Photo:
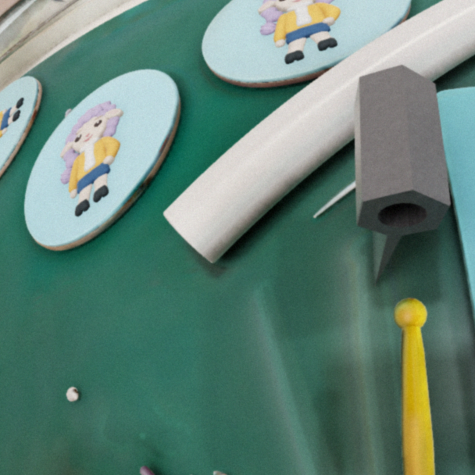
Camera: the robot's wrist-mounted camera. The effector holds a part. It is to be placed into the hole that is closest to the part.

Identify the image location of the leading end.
[409, 298]
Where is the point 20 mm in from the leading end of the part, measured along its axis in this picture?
[414, 391]
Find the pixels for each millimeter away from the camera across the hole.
2.2
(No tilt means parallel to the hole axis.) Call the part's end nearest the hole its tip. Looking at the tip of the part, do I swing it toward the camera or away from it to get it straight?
Away
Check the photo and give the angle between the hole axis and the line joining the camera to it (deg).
60
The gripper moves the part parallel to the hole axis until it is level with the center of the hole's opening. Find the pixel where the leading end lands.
[403, 219]
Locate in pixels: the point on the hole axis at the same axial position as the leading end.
[407, 296]
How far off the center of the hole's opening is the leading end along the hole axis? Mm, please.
19.6 mm
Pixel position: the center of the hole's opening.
[402, 215]
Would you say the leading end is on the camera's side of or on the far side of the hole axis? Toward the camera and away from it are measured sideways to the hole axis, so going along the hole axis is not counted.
far side
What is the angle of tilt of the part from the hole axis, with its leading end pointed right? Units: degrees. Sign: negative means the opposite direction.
0
